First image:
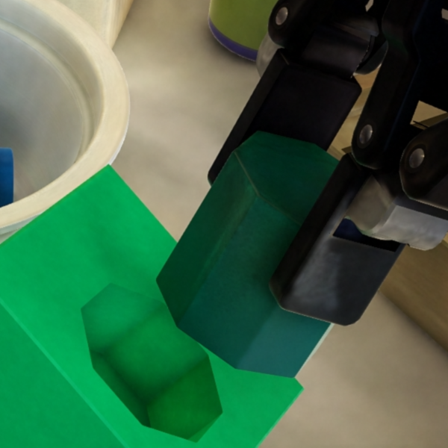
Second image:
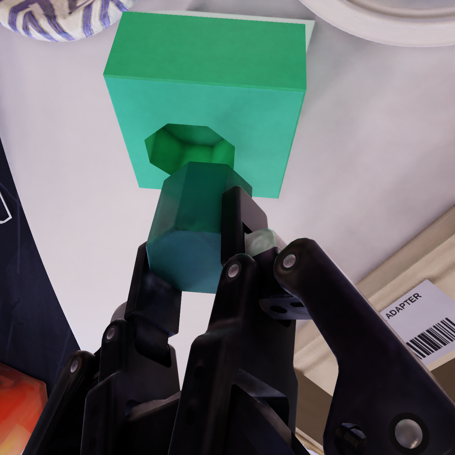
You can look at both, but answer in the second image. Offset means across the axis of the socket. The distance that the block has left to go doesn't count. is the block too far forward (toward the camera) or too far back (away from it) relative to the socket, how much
too far back, 3 mm
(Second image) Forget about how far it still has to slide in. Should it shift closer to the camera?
Yes
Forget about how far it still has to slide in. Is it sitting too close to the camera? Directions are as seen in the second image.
No
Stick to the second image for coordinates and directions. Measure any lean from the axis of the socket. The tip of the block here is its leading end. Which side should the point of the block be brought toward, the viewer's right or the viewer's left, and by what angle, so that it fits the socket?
The viewer's left, 2°
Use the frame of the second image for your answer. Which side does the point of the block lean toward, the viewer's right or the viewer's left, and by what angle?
The viewer's right, 2°
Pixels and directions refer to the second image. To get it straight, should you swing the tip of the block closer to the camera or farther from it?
closer
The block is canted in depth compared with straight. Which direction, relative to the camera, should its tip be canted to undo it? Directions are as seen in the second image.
Toward the camera
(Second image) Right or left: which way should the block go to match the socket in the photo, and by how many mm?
Left, 10 mm
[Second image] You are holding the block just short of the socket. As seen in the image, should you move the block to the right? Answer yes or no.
No
